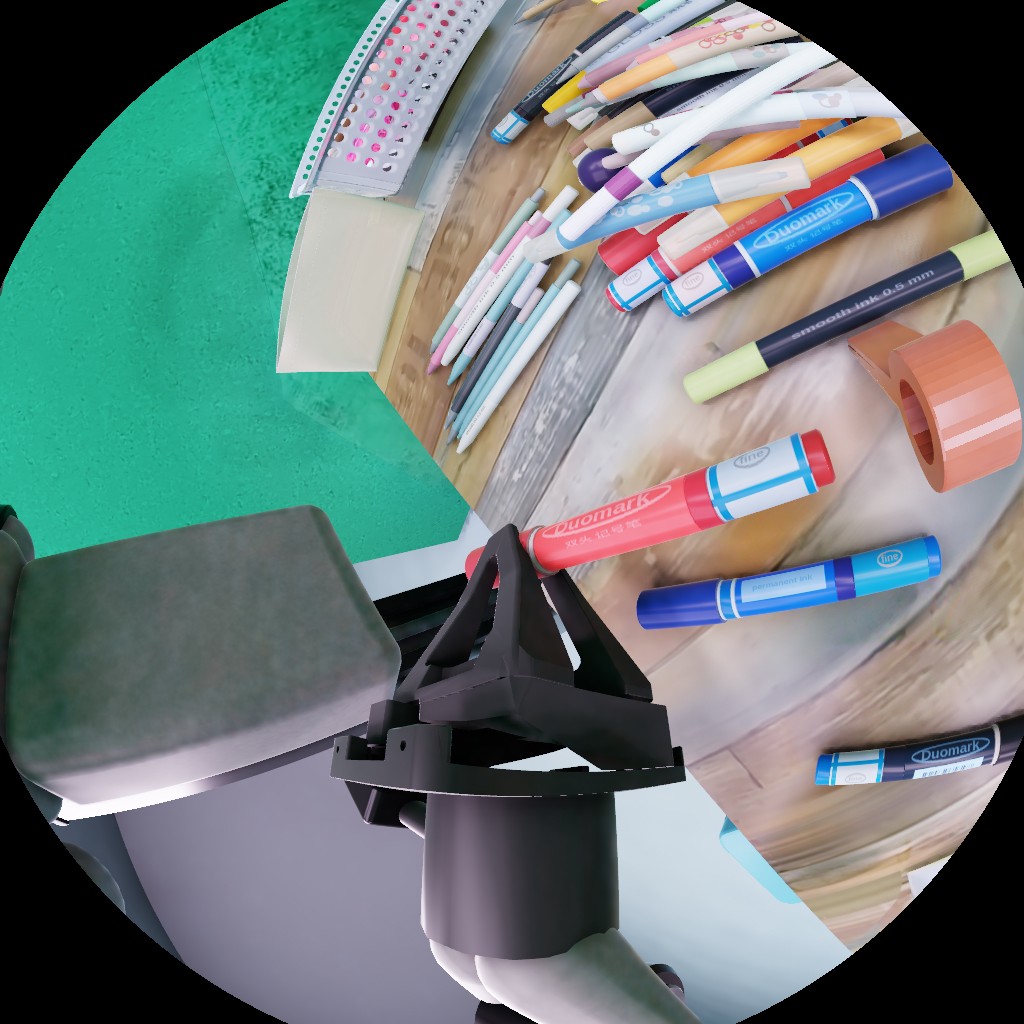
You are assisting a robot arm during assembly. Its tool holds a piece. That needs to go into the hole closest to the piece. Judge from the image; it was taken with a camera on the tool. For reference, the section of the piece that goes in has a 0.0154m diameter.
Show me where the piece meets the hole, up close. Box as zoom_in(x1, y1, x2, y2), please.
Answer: zoom_in(630, 250, 970, 590)
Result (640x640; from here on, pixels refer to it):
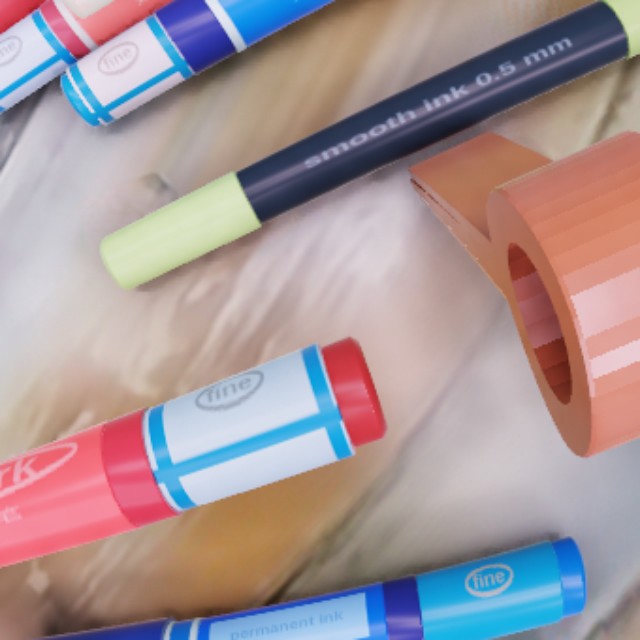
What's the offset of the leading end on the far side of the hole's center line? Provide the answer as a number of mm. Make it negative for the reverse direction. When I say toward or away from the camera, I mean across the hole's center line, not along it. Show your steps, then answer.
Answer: Leading end at (374, 384), hole at (540, 323)
Gap along the axis ≈ 25.1 mm
Pushed straight in, it lands at (533, 321)
Its miss has a component of 5.9 px away from the camera
Scale that way ≈ 1.61 px/mm
Offset = 5.9 / 1.61 = 3.7 mm
Answer: 3.7
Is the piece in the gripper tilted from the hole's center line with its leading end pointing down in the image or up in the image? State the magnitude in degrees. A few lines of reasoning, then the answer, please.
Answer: Leading end at (374, 384)
50 mm back along its center line: (69, 492)
If it were straight, that would be at (69, 491)
The difference has a component of 0.8 px down in the image
At about 6.39 px/mm, that's 0.8 / 6.39 = 0.1 mm
Its back end leans asin(0.1 / 50) = 0° that way
Answer: 0 degrees
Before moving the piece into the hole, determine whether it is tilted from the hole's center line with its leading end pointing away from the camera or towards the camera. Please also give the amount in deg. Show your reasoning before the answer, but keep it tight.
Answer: Leading end at (374, 384)
50 mm back along its center line: (69, 492)
If it were straight, that would be at (69, 491)
The difference has a component of 0.1 px towards the camera
At about 2.7 px/mm, that's 0.1 / 2.7 = 0.0 mm
Its back end leans asin(0.0 / 50) = 0° that way
Answer: 0 degrees
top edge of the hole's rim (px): (509, 243)
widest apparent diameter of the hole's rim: 171 px
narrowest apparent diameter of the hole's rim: 34 px
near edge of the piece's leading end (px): (373, 384)
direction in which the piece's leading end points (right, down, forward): [0.62, -0.28, -0.73]
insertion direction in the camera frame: [0.62, -0.28, -0.73]
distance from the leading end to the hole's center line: 3.7 mm
